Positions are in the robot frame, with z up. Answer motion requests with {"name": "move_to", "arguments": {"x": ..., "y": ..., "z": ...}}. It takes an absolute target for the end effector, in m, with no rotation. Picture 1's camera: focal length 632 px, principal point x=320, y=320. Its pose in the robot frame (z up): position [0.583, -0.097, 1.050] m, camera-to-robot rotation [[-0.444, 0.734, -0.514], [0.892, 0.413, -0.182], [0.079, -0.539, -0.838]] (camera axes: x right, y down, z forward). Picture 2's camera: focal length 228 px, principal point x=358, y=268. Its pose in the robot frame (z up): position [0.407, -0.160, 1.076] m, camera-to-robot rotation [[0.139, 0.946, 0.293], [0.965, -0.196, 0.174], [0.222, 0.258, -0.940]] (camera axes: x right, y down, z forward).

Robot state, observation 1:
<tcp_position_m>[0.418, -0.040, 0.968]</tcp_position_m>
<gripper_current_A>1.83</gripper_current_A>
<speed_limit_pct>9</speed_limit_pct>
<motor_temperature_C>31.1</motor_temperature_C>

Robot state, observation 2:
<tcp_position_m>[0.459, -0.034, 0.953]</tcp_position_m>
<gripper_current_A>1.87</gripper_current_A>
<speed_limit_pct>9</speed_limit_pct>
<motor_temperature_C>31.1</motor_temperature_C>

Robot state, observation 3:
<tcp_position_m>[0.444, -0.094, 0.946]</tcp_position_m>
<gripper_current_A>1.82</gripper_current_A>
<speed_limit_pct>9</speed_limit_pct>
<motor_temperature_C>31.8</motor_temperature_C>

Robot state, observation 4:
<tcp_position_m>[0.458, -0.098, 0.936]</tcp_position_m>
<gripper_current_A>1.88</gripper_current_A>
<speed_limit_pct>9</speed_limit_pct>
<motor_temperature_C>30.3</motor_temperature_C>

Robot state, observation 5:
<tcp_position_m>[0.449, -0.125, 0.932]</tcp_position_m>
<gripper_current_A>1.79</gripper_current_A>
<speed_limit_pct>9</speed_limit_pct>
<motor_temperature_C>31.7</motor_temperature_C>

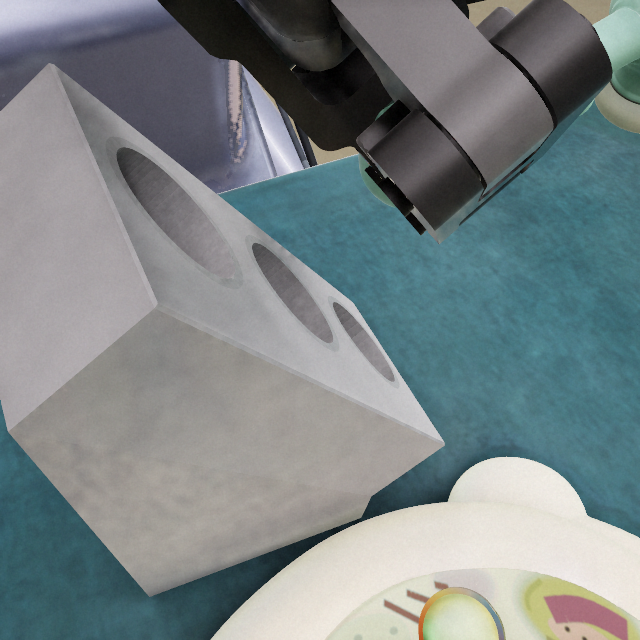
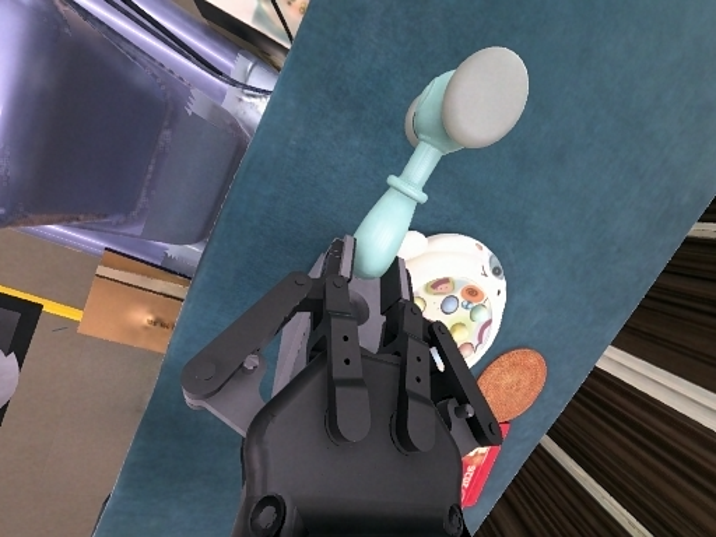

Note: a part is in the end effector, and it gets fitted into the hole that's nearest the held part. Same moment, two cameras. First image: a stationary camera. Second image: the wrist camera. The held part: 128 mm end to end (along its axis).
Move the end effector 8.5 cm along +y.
{"name": "move_to", "arguments": {"x": 0.449, "y": -0.040, "z": 0.932}}
